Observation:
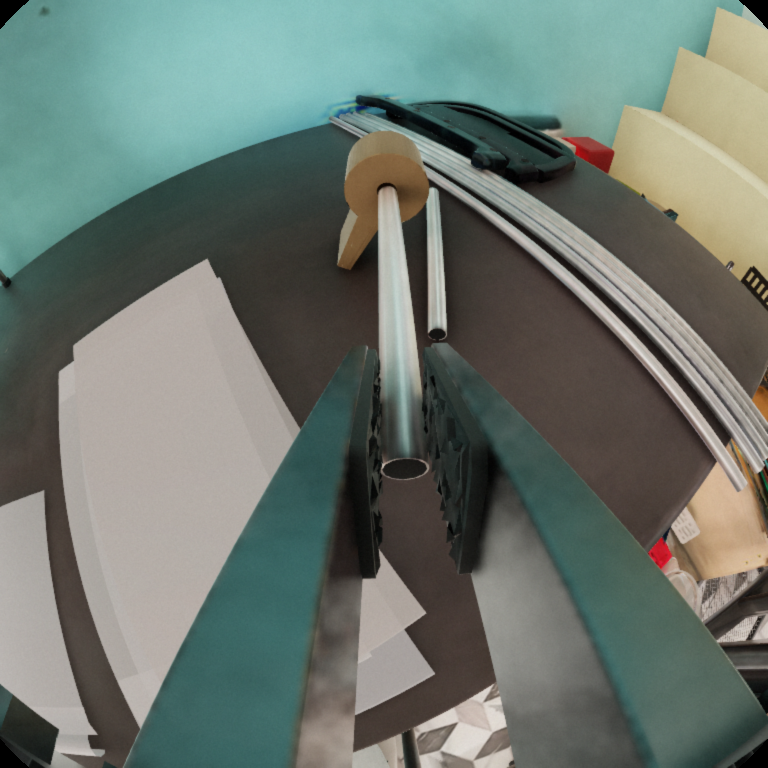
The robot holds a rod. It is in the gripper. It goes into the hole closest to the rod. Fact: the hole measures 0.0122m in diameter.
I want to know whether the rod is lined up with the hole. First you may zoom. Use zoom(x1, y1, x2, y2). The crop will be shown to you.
zoom(350, 160, 450, 260)
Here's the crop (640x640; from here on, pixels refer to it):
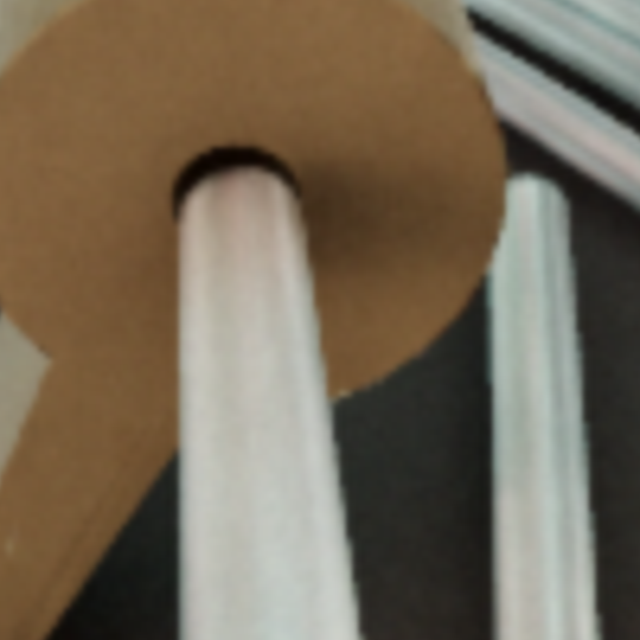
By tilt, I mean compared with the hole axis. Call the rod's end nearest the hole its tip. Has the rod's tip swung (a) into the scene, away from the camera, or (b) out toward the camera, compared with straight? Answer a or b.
a
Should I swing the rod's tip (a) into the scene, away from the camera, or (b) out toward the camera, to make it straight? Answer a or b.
b
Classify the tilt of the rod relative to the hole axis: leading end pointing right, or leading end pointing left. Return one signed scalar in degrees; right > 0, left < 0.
0.1
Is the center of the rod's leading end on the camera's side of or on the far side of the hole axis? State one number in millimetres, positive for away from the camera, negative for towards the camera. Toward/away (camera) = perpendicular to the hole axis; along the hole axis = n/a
0.2
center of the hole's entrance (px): (235, 199)
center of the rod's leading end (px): (241, 222)
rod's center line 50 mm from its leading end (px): (256, 437)
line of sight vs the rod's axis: 19.5°
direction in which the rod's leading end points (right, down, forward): [-0.02, -0.76, 0.65]
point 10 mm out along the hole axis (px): (239, 248)
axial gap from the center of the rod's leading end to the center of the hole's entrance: 4.5 mm
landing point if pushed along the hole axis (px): (239, 201)
